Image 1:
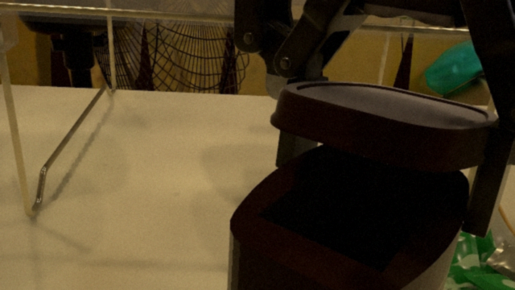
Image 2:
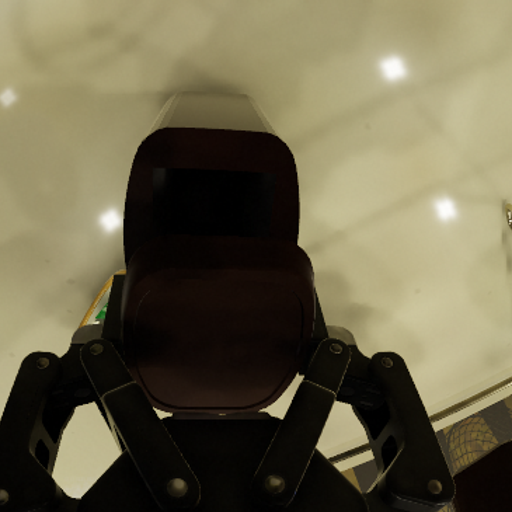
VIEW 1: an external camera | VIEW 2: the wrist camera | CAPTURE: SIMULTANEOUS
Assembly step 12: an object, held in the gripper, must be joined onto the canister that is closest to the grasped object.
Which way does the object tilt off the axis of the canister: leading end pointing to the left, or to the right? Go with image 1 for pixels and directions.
left

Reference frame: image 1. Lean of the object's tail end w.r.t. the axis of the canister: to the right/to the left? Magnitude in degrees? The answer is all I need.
right, 3°

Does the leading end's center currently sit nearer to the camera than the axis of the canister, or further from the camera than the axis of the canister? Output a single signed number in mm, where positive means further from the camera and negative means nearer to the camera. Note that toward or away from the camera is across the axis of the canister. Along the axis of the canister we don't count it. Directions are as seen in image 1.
+28.2

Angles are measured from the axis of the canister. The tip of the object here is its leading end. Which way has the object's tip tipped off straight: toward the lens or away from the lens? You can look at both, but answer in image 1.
Toward the lens, by 13°.

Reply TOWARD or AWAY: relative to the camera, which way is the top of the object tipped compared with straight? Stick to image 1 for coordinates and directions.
AWAY

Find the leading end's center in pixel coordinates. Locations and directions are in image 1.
[389, 133]

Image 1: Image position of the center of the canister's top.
[360, 197]

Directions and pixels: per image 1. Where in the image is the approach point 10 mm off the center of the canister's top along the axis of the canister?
[364, 171]

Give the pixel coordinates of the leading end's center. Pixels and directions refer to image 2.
[215, 332]

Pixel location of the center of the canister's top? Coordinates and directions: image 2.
[210, 250]

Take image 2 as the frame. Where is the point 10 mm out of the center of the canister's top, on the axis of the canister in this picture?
[210, 263]

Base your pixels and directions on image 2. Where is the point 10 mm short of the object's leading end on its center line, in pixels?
[215, 353]

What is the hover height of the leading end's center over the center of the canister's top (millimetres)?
13.1 mm

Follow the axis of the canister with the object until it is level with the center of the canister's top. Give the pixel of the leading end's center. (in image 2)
[214, 312]

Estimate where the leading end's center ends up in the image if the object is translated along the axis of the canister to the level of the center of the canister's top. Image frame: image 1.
[383, 163]
